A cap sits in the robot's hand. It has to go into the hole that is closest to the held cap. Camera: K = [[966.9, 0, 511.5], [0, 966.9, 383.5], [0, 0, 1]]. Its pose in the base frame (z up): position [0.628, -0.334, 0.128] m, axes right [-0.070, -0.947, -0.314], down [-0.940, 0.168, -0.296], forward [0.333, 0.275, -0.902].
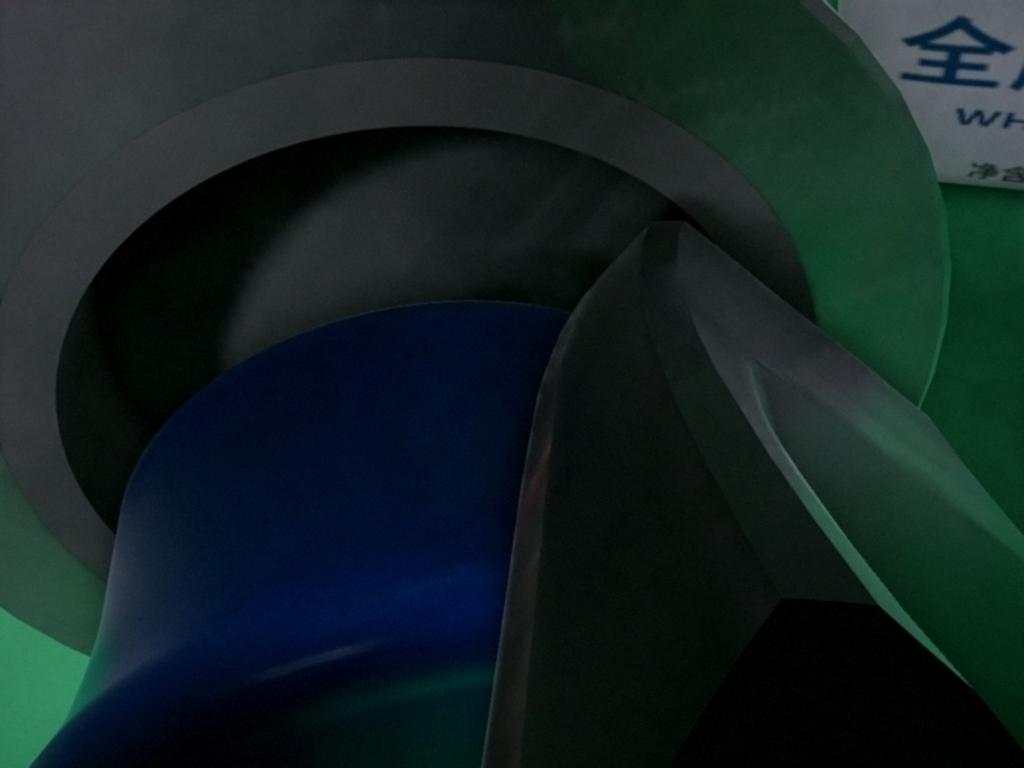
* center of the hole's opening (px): [426, 441]
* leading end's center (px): [444, 537]
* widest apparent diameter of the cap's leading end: 621 px
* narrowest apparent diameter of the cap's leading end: 395 px
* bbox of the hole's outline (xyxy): [56, 126, 763, 638]
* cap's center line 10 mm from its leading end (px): [461, 662]
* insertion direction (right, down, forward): [-0.12, -0.67, 0.74]
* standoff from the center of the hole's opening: 1.4 mm
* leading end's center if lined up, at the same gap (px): [427, 456]
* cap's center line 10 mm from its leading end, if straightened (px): [455, 662]
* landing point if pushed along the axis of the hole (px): [442, 522]

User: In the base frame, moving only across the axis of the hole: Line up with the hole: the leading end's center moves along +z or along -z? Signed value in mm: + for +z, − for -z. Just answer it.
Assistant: 7.2

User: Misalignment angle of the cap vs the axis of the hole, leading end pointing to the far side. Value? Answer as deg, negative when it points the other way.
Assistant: -0.7

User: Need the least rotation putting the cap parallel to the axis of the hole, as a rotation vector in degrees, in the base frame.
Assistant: [-1, 1, -2]

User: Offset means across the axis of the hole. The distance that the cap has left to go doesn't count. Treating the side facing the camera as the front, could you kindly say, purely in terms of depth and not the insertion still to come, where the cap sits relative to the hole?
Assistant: Behind it

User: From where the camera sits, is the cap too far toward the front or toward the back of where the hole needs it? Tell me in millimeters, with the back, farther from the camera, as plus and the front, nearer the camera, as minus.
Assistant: +8.4 mm

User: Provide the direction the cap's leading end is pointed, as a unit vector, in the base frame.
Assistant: [0.88, 0.24, -0.40]

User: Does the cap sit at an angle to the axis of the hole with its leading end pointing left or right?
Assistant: left

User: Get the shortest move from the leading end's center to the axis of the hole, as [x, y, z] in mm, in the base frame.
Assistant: [3.9, -1.9, 7.2]
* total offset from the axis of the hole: 8.4 mm
